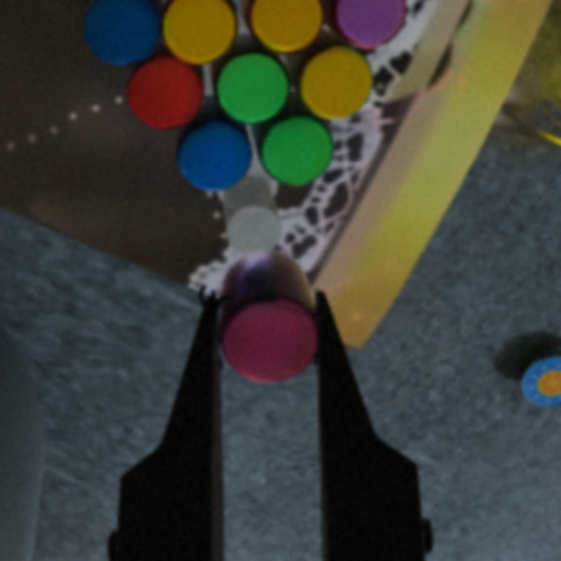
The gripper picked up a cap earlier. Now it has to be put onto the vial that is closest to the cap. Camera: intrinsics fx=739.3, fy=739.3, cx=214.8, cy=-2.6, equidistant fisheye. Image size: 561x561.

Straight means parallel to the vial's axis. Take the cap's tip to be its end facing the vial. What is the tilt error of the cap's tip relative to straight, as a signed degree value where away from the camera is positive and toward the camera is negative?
+6°

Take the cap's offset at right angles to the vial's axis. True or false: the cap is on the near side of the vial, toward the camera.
False

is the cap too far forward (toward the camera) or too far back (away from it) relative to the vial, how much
too far back, 1.7 mm

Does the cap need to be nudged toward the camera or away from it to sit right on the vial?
Toward it

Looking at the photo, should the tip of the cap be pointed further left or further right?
It should be pointed further left.

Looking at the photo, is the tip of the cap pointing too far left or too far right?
It's pointing too far right.

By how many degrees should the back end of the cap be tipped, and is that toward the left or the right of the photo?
2°, toward the right.
